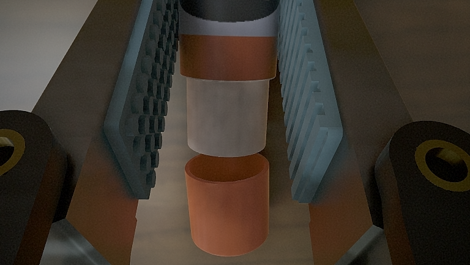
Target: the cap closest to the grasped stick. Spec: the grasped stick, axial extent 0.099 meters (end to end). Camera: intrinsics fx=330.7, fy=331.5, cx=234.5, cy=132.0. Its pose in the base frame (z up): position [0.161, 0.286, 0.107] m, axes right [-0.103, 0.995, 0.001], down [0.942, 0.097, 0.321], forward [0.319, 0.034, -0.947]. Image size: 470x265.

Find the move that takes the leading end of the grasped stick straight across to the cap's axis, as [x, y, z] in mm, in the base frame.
[0.0, -0.3, -2.5]
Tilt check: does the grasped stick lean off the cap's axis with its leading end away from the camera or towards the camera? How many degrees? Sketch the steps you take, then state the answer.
If it were straight, the grasped stick would be seen about 70° from end-on
It's seen about 70° from end-on
Its tail end leans 70 - 70 = 0°
So: 0 deg
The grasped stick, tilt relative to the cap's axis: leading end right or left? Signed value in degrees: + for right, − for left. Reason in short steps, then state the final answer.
Leading end at [226, 142]
30 mm back along its center line: [228, 36]
If it were straight, that would be at [221, 36]
The difference has a component of 7.0 px right
At about 3.75 px/mm, that's 7.0 / 3.75 = 1.9 mm
Its tail end leans asin(1.9 / 30) = 4° that way, so its leading end points left
So: -4
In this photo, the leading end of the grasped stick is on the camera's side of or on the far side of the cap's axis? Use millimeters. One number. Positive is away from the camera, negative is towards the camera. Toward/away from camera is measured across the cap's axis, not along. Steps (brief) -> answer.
Leading end at [226, 142], cap at [227, 164]
Gap along the axis ≈ 8.0 mm
Pushed straight in, it lands at [227, 167]
Its miss has a component of 3.5 px towards the camera
Scale that way ≈ 1.36 px/mm
Offset = 3.5 / 1.36 = 2.6 mm
So: -2.6
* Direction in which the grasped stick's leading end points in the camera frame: [-0.03, 0.95, 0.30]
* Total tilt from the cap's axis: 4 deg
